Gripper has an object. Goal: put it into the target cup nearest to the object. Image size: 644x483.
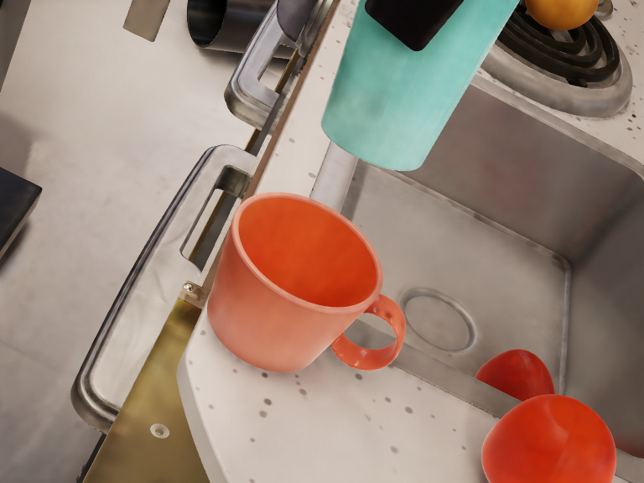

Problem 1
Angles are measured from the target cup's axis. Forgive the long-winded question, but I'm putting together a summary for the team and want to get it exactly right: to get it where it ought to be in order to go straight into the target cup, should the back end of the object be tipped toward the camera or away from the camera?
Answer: Toward
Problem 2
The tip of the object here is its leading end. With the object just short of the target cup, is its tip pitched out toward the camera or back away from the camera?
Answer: Out toward the camera
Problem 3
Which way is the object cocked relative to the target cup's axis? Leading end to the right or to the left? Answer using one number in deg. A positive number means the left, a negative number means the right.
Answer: -7
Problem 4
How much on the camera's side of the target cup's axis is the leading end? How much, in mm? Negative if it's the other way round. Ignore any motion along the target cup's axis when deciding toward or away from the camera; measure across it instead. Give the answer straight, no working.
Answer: -5.7
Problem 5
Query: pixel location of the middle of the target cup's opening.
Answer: [309, 248]
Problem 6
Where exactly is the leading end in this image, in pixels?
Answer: [370, 143]
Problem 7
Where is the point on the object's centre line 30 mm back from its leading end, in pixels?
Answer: [406, 63]
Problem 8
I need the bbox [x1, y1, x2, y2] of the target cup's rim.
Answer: [238, 195, 377, 306]
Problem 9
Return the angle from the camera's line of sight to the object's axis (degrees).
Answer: 70 degrees
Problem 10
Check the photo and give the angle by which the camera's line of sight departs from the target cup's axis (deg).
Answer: 53 degrees
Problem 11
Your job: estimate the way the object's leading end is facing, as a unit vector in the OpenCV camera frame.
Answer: [-0.37, 0.83, 0.42]
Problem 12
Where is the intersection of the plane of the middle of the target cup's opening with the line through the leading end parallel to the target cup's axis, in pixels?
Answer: [312, 239]
